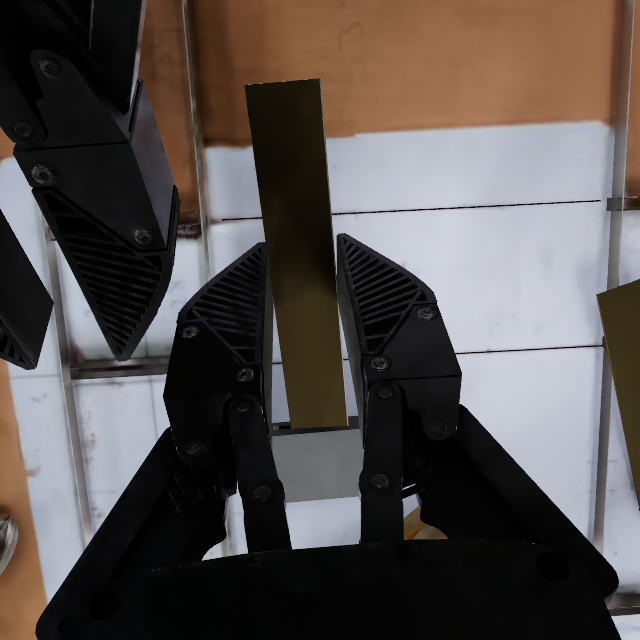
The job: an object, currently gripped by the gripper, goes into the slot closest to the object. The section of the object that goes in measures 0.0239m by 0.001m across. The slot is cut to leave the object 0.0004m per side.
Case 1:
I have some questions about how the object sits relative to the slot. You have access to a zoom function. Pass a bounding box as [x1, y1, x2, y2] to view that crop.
[180, 190, 450, 460]
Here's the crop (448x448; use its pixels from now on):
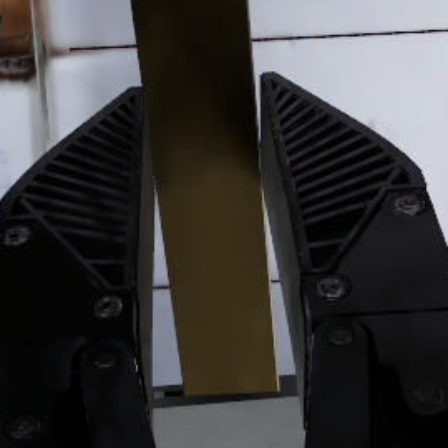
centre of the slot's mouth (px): [211, 390]
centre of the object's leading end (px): [231, 392]
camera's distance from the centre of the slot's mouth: 25.4 cm
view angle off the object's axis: 52 degrees
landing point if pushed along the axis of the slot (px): [232, 405]
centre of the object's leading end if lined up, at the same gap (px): [210, 377]
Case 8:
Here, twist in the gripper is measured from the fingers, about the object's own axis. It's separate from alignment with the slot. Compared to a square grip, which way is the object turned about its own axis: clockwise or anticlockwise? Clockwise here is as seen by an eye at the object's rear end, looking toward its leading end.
clockwise
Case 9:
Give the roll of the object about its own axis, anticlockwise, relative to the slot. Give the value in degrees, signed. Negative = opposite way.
-5
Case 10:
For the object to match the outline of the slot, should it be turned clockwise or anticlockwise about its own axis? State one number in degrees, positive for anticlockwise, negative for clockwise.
+5
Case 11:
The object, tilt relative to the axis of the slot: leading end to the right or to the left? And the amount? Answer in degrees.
right, 1 degree
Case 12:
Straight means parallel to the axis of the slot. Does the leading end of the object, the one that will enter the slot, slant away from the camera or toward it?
toward
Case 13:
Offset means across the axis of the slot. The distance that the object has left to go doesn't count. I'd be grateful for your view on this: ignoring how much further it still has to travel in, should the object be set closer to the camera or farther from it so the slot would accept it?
farther
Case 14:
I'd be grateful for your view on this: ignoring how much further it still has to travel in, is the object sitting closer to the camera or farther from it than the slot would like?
closer
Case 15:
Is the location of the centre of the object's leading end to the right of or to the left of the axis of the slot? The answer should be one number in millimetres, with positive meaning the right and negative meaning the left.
+5.1
